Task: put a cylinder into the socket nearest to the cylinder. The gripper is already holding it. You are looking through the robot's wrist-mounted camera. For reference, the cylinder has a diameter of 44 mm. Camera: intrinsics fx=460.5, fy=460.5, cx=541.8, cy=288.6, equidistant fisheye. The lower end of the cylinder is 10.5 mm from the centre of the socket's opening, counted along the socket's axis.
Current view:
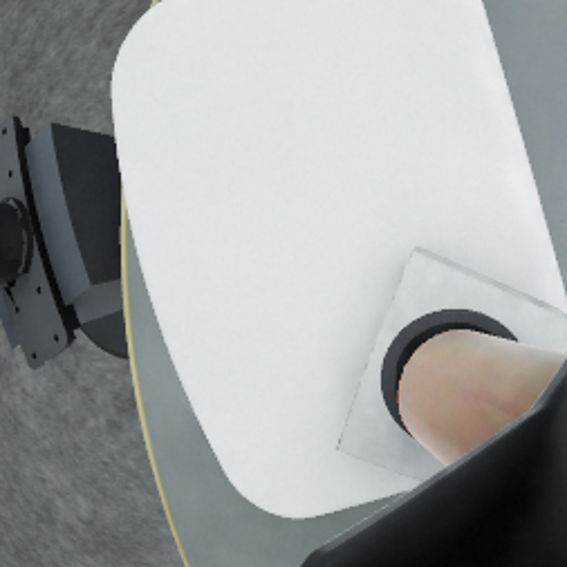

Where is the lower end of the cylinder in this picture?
(458, 392)
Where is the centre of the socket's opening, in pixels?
(455, 383)
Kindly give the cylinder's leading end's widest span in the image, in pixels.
125 px
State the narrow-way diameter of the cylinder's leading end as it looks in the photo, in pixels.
111 px
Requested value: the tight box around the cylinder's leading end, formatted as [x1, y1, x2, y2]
[398, 329, 511, 451]
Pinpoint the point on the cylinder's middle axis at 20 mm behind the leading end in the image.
(485, 407)
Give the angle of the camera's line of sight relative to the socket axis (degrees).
20 degrees
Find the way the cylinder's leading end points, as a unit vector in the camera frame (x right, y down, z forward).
[-0.58, -0.04, 0.81]
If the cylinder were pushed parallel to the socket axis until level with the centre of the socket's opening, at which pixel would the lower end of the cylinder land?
(456, 382)
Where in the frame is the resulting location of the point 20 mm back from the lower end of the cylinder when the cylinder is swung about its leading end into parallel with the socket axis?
(461, 416)
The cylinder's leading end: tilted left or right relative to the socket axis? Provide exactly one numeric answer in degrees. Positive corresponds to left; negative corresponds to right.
23
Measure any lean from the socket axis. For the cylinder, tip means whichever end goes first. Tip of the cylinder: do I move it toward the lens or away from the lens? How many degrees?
Toward the lens, 4°
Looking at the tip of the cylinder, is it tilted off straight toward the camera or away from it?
Away
